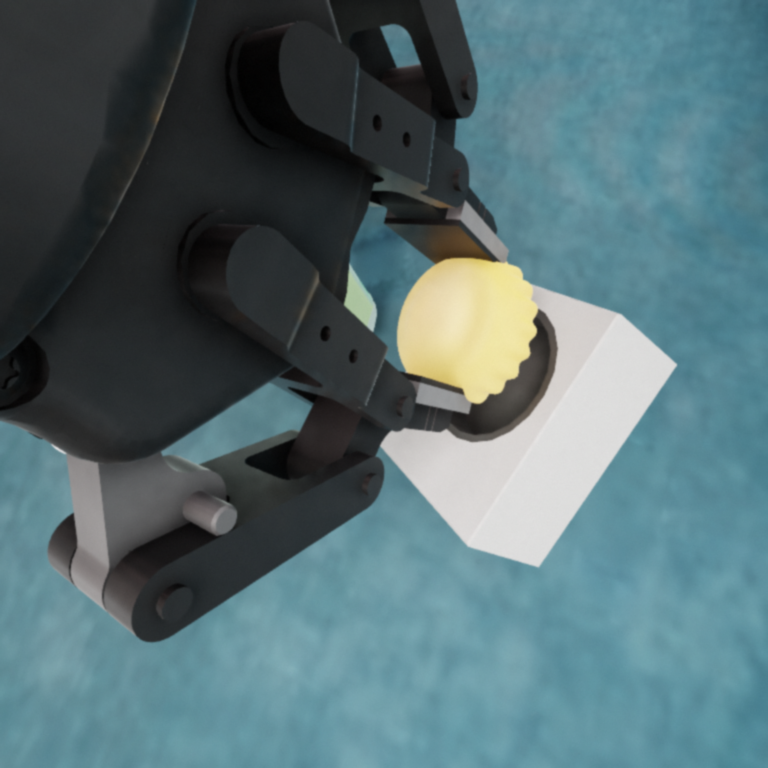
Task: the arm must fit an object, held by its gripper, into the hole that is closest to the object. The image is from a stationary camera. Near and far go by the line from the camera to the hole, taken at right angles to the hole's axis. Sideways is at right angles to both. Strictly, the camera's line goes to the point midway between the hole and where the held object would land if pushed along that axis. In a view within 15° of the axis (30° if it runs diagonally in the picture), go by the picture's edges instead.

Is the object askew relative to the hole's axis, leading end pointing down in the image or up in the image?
Up
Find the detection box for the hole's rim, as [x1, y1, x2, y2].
[440, 308, 550, 434]
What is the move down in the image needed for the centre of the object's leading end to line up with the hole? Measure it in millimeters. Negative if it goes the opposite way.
7.7
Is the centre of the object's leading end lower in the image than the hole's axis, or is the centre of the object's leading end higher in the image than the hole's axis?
Higher
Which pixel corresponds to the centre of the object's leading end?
(477,334)
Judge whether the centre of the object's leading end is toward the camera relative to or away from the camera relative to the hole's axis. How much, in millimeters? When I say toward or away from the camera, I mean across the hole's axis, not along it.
Toward, 8.3 mm
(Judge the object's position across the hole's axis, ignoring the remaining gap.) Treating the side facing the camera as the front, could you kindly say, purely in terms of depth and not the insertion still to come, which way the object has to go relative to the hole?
Toward the back
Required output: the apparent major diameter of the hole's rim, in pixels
137 px
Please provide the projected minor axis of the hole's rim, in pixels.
94 px
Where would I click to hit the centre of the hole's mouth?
(490,370)
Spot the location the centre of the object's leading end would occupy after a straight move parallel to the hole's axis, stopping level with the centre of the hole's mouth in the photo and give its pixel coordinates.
(517,360)
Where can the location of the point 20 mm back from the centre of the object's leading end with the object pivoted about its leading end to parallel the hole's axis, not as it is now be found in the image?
(433,305)
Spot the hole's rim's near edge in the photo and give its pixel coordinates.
(534,399)
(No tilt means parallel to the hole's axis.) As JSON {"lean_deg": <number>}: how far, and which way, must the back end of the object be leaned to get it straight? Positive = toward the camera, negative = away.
{"lean_deg": -8}
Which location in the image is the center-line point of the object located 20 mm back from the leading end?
(434,316)
